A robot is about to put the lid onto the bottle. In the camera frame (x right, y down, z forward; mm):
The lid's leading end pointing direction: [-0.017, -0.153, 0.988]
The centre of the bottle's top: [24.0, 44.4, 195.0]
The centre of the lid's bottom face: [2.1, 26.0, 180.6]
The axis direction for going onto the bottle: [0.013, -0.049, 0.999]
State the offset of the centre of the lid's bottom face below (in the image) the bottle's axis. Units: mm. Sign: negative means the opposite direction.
-19.1
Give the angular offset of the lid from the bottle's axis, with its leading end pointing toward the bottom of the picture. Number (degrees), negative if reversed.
-6
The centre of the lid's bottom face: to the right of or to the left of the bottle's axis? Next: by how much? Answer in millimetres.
left, 21.8 mm
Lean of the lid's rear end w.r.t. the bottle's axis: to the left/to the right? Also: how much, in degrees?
right, 2°
